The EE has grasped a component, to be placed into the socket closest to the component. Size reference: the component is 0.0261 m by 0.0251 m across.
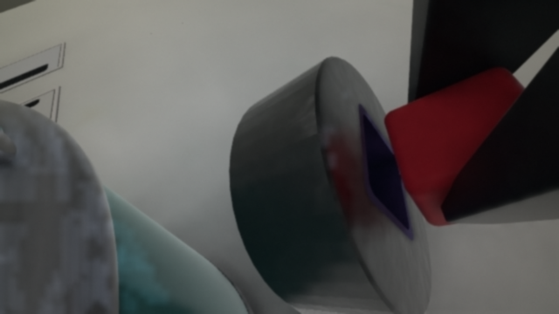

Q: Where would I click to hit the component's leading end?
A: (405, 171)

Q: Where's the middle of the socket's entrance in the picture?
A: (386, 171)

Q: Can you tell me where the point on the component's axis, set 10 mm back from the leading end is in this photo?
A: (447, 159)

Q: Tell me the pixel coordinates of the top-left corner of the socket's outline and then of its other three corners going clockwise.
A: (362, 110), (396, 159), (410, 232), (369, 190)

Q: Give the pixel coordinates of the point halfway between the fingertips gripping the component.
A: (450, 172)

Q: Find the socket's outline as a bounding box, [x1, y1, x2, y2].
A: [362, 110, 410, 232]

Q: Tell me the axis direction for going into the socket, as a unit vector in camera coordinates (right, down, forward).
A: [-0.75, 0.30, 0.59]

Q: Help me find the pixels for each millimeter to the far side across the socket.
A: 0.9

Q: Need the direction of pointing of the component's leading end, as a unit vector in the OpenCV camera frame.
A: [-0.79, 0.34, 0.51]

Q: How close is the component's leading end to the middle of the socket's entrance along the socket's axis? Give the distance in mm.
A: 5.0 mm

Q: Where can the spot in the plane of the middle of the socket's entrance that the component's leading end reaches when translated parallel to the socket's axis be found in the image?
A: (386, 176)

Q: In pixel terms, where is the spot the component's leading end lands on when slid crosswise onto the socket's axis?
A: (404, 166)

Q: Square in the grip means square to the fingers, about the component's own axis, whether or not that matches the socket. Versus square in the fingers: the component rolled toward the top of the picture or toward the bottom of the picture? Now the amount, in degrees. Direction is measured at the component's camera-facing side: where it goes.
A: 1° down

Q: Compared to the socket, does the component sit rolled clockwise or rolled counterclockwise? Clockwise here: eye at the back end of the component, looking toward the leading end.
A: counterclockwise

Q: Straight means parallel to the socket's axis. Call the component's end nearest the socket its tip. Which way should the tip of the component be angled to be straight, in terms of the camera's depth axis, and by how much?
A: Away from the camera, 5°

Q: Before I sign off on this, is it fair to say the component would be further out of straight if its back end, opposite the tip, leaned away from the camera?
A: Yes

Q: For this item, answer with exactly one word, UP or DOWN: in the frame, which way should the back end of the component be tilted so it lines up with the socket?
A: DOWN
